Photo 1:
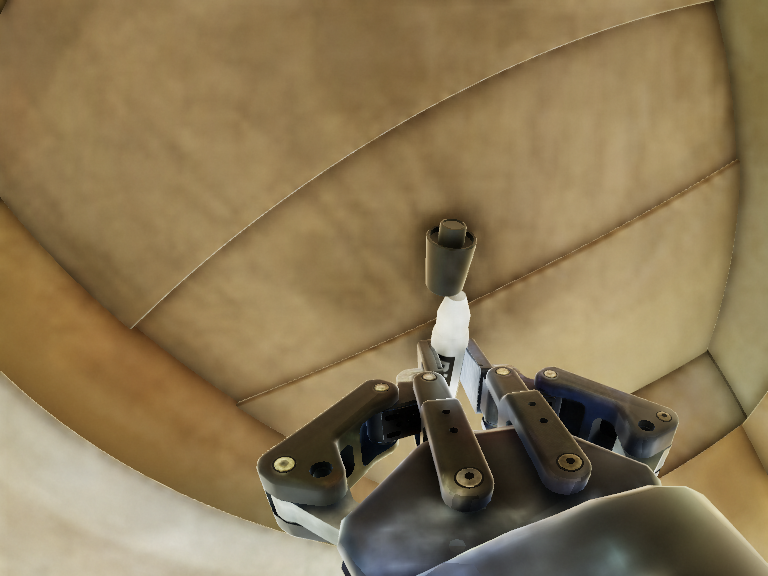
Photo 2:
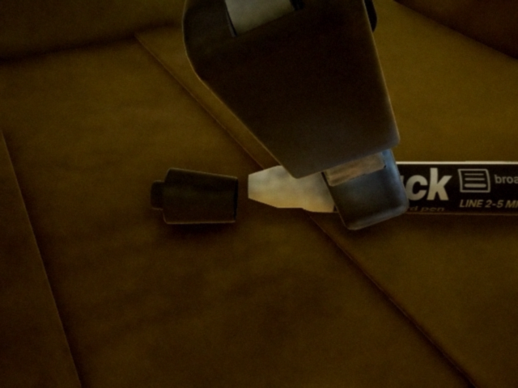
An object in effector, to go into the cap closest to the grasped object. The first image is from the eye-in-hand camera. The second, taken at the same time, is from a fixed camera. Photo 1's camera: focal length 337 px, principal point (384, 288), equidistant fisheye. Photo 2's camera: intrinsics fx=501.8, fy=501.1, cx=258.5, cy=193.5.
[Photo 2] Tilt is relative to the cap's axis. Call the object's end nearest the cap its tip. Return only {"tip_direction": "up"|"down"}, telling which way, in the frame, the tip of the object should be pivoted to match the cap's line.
{"tip_direction": "up"}
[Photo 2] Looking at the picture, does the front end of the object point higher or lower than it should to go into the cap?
lower
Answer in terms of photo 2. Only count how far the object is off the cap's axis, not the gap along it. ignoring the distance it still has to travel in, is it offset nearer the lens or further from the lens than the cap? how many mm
further from the lens, 3.2 mm
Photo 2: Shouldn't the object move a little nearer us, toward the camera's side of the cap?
Yes
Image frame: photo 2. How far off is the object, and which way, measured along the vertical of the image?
4.8 mm toward the top
